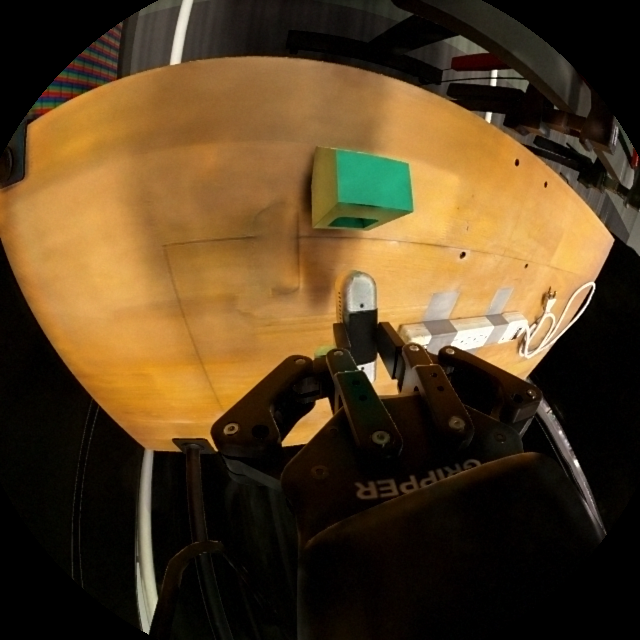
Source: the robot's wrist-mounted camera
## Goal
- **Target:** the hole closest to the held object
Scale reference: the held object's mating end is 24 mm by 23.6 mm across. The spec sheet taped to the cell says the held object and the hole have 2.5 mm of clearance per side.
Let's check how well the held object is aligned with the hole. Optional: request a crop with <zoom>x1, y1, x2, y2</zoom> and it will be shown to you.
<zoom>220, 180, 490, 450</zoom>
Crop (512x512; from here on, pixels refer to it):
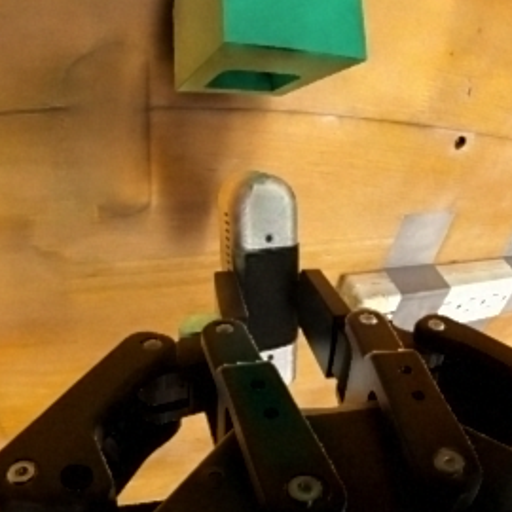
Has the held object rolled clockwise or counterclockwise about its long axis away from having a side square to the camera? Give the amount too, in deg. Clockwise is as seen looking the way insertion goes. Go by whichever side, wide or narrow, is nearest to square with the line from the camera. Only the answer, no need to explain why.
Clockwise, 17.1°
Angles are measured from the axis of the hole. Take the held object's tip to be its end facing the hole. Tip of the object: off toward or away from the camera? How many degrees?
Toward, 7.3°
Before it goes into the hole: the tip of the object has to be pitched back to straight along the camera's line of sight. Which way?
Away from the lens
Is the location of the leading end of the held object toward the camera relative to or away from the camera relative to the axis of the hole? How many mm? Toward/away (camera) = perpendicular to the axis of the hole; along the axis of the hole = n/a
Unclear from this view: somewhere between 3.0 mm toward and 9.0 mm away. I'd look again from closer, or from another side.
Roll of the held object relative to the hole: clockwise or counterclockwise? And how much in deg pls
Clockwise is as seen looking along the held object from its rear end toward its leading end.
Counterclockwise, 4.8°
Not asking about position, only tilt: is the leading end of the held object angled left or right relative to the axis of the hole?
Left
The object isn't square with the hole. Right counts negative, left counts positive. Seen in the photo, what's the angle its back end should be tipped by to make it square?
1.6°
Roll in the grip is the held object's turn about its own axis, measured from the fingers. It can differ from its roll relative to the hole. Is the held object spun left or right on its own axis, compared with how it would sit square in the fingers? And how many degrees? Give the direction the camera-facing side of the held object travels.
Right, 7.4°
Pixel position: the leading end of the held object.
(255, 171)
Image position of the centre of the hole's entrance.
(251, 81)
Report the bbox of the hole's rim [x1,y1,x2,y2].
[201, 68, 306, 92]
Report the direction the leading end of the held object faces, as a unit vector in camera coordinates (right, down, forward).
[-0.07, -0.96, -0.28]
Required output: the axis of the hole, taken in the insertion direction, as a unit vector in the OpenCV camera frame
[-0.02, -0.99, -0.16]
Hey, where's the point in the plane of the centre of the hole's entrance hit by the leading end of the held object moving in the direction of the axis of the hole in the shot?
(252, 81)
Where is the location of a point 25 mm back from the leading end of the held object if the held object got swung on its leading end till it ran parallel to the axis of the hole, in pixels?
(256, 242)
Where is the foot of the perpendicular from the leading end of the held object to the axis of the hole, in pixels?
(253, 171)
